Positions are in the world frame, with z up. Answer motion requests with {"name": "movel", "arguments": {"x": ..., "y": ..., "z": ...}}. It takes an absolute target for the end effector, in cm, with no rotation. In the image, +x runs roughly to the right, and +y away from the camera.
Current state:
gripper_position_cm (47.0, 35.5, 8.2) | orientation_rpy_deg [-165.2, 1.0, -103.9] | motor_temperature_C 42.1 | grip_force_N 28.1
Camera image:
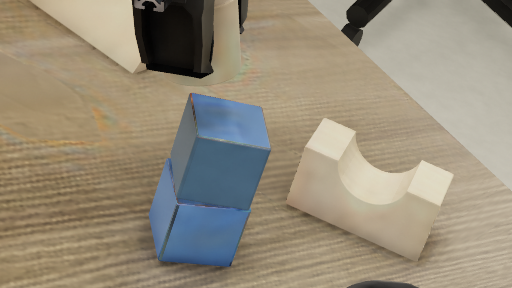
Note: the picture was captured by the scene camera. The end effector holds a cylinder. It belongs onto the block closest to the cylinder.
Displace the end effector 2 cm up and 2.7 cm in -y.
{"name": "movel", "arguments": {"x": 47.0, "y": 32.8, "z": 10.2}}
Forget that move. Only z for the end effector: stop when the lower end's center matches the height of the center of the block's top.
{"name": "movel", "arguments": {"x": 47.0, "y": 35.5, "z": 6.7}}
